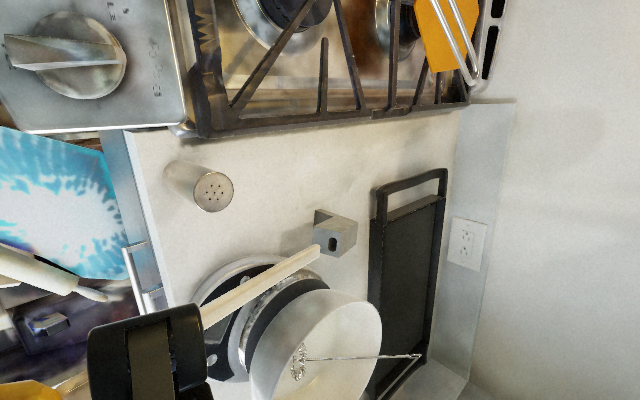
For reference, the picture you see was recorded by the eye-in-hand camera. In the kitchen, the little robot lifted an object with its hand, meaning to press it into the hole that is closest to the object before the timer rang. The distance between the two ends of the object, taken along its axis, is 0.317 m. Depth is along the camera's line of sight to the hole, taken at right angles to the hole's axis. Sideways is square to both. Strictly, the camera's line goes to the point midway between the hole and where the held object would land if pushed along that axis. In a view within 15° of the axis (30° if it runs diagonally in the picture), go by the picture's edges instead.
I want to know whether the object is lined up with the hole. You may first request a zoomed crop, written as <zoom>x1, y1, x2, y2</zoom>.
<zoom>260, 200, 360, 300</zoom>
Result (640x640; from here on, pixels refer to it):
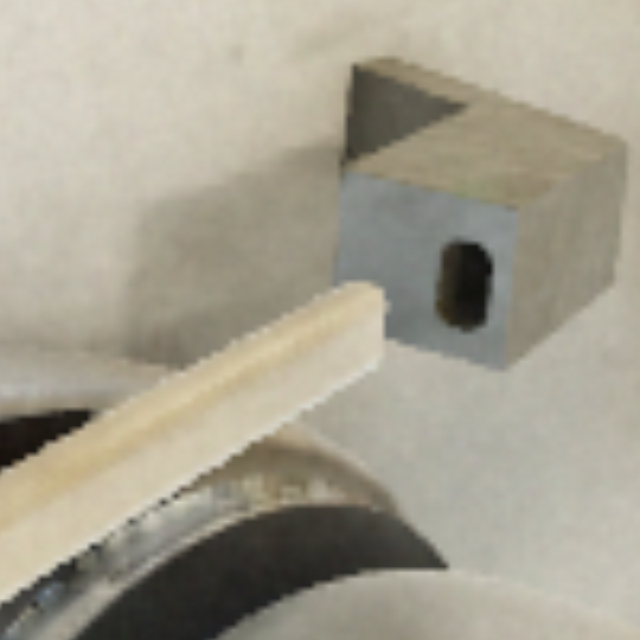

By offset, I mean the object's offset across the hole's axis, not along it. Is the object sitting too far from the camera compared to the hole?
Yes

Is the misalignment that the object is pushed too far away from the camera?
Yes

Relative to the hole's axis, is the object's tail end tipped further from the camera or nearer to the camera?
further

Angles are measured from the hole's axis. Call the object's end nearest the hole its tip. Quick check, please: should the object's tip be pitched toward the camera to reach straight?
No

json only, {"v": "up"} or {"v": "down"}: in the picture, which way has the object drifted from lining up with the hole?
{"v": "up"}

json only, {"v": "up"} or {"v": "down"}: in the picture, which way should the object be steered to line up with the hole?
{"v": "down"}
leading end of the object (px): [371, 318]
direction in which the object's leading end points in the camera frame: [0.56, -0.18, 0.81]
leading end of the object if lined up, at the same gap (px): [410, 320]
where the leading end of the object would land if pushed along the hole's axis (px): [426, 284]
